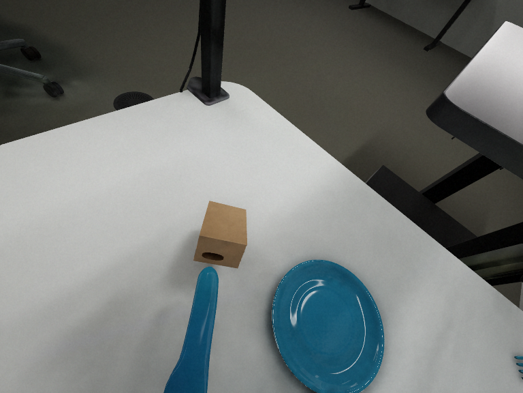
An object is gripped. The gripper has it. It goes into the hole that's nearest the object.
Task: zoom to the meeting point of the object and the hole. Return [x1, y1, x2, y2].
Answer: [160, 220, 290, 350]
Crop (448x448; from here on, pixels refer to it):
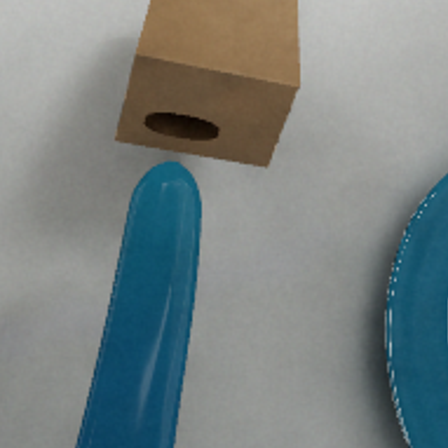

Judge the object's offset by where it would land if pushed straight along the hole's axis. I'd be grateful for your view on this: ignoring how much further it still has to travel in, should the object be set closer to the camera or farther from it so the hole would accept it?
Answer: farther

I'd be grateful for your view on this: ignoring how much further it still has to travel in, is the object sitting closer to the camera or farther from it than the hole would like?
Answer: closer
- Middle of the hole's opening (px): (182, 126)
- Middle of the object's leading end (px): (172, 164)
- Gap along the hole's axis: 0.0126 m

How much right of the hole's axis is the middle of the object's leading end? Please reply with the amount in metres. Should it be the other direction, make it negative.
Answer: -0.0005
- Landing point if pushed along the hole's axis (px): (181, 113)
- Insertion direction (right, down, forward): [-0.08, -0.47, 0.88]

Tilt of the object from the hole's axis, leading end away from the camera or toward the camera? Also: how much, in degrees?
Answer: 5.4 degrees toward

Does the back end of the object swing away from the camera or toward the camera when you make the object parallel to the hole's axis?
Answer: Toward
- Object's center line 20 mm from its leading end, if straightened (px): (154, 268)
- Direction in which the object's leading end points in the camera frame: [-0.07, -0.55, 0.83]
